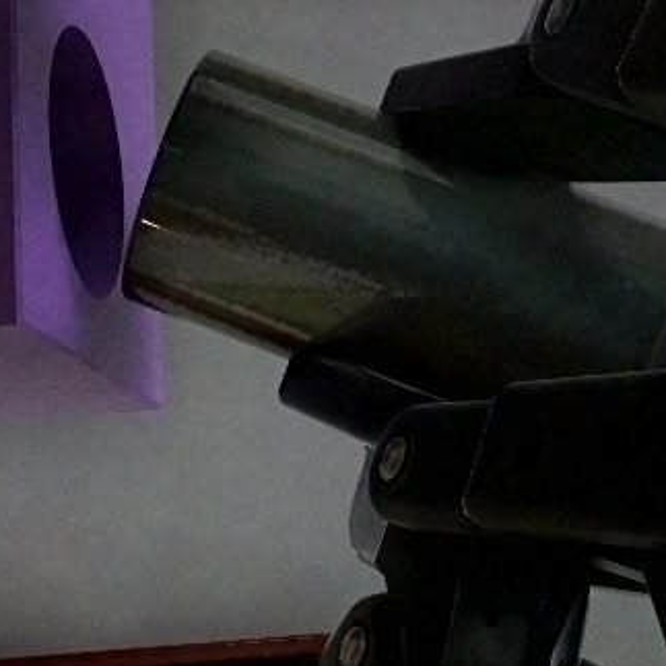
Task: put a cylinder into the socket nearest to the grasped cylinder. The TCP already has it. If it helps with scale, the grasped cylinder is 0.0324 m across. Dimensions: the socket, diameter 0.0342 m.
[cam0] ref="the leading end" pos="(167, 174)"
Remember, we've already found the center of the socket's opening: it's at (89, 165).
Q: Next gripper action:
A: Swing the cylinder's rear end 25° up in the image and 4° toward the camera, pivoting on its leading end. Shift the cylinder 2 mm up in the image and 3 mm away from the camera. Then guide it straight in.
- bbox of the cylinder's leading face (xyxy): [119, 46, 213, 297]
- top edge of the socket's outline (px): (74, 25)
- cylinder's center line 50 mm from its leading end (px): (543, 317)
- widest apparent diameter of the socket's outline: 275 px
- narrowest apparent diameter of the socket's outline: 70 px
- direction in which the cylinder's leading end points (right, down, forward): [-0.93, -0.36, 0.02]
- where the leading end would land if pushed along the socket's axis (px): (85, 182)
